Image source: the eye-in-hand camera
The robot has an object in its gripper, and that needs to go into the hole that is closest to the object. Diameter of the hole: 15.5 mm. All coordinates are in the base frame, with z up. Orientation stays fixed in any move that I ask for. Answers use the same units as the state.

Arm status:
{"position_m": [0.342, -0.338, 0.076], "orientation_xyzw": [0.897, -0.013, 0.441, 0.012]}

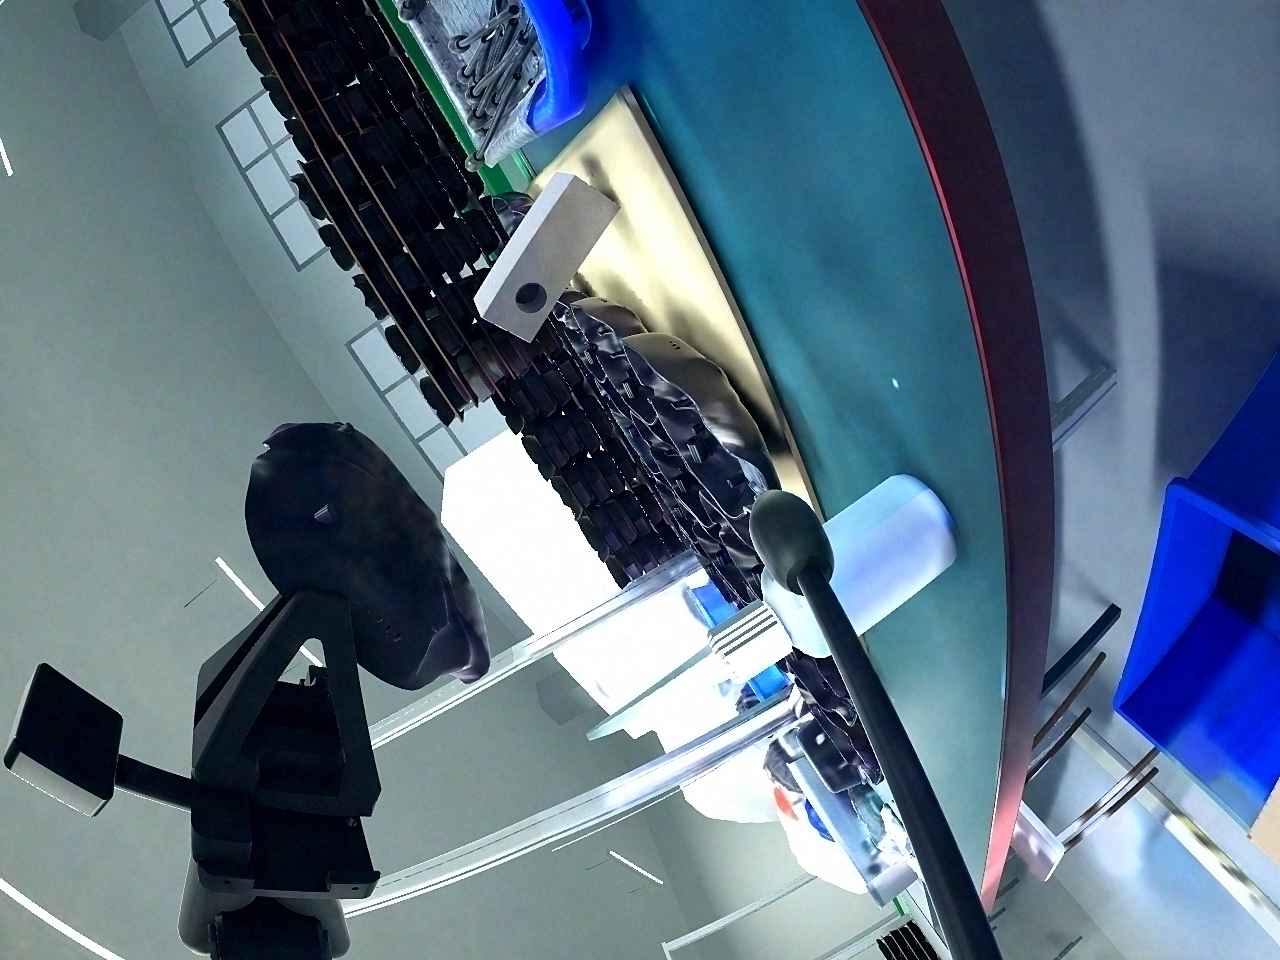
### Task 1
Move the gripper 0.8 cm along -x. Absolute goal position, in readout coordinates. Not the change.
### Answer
[0.334, -0.338, 0.076]
